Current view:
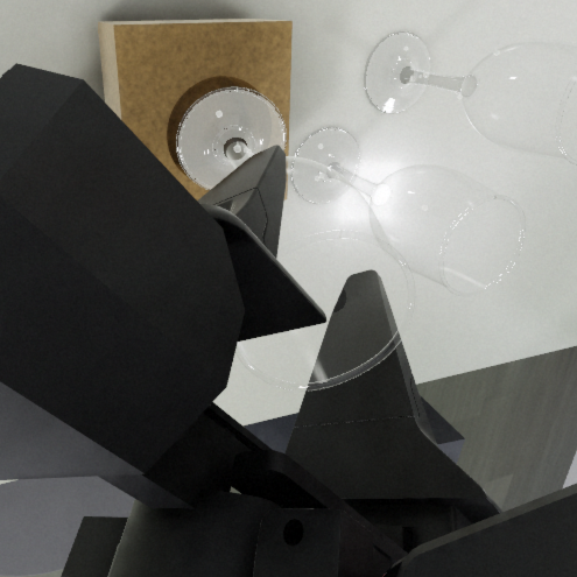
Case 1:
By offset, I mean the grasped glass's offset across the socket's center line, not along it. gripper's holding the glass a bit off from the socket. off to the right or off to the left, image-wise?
to the right
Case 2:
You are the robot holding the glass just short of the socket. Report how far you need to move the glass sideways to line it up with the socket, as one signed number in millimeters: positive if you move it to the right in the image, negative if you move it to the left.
-2 mm
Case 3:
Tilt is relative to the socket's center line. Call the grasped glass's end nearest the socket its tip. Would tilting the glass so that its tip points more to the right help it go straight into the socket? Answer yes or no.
no
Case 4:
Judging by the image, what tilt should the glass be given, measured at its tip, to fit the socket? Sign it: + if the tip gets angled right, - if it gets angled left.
-12°
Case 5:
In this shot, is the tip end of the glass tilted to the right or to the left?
It's tilted to the right.
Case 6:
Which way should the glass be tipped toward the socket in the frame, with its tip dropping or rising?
dropping
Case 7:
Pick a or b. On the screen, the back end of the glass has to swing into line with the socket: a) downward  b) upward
b
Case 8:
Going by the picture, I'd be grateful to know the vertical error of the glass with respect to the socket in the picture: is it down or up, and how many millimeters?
Down, 3 mm
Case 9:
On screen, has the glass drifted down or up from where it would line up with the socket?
Down
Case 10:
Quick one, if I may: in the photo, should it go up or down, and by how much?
Up, 3 mm
